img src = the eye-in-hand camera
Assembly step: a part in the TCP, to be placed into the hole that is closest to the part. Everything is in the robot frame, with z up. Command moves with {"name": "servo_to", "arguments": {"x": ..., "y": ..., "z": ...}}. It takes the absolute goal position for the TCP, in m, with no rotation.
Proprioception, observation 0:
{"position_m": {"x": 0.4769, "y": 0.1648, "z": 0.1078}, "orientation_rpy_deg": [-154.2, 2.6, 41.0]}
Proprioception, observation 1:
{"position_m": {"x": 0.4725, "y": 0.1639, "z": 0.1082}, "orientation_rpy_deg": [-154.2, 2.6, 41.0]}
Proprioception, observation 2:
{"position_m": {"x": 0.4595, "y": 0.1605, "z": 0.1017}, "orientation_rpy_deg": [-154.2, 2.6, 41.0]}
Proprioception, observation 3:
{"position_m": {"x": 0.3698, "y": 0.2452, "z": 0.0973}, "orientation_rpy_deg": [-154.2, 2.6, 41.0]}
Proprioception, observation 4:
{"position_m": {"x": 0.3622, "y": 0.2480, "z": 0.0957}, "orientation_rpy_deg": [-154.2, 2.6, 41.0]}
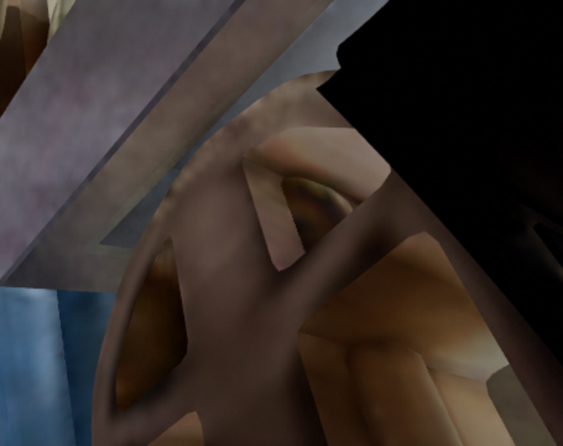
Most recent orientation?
[-154.2, 2.6, 41.0]
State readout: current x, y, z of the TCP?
{"x": 0.3622, "y": 0.2480, "z": 0.0957}
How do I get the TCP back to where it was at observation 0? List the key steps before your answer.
Now at {"x": 0.3622, "y": 0.2480, "z": 0.0957}
Move by {"x": 0.1147, "y": -0.0832, "z": 0.0121}
x: 0.3622 + 0.1147 = 0.4769
y: 0.2480 - 0.0832 = 0.1648
z: 0.0957 + 0.0121 = 0.1078
Answer: {"name": "servo_to", "arguments": {"x": 0.4769, "y": 0.1648, "z": 0.1078}}
